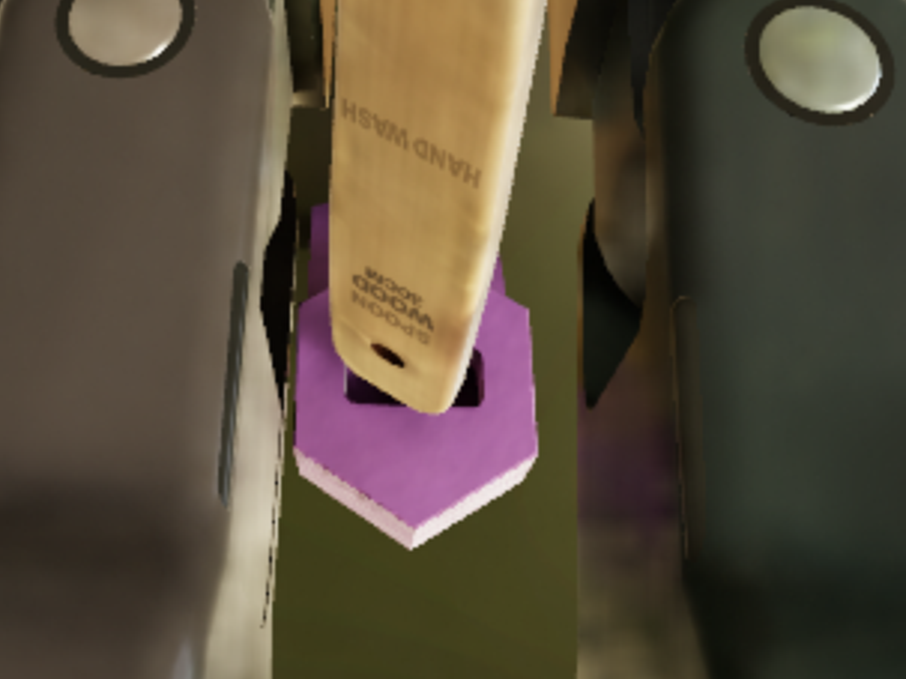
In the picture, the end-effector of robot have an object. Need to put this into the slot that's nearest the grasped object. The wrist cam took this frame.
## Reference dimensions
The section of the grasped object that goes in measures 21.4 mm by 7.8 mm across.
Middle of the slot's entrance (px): (413, 375)
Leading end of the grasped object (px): (396, 374)
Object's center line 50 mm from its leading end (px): (405, 261)
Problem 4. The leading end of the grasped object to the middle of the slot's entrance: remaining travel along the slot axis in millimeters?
Unclear when looking along the axis: probably 0 to 11 mm. A look from the side would help.
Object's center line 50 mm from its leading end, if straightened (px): (403, 287)
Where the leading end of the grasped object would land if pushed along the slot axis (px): (396, 376)
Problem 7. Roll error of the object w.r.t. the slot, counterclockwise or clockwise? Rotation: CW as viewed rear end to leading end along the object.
Clockwise
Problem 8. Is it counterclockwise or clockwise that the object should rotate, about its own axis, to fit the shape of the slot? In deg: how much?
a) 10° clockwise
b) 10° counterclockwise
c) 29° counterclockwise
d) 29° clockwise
c
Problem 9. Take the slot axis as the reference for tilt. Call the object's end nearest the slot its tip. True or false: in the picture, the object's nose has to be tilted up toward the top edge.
True
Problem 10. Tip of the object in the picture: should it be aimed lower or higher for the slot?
higher
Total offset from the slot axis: 3 mm
